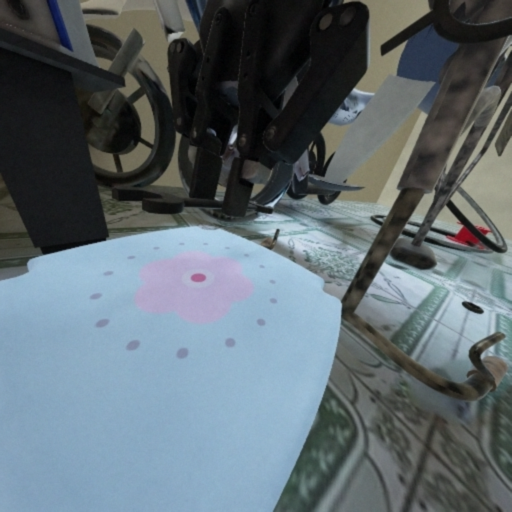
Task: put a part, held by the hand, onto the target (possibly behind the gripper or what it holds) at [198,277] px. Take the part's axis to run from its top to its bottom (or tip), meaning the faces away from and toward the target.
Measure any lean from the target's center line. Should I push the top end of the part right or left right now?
Left
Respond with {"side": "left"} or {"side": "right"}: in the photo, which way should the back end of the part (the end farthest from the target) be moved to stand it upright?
{"side": "left"}
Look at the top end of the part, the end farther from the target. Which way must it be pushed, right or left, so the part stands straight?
Left
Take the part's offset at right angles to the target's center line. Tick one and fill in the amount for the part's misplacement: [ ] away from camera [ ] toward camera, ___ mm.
Away from camera, 29.0 mm
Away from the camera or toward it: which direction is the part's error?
Away from the camera.
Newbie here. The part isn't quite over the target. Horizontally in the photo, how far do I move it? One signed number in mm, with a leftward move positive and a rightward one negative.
+14.0 mm
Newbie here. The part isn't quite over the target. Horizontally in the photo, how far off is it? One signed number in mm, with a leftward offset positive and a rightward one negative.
-14.0 mm
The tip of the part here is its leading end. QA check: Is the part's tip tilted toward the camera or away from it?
The tip is tilted 4.1° toward the camera.
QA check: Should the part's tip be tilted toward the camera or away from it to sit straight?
The tip should be tilted 4.1° away from the camera.
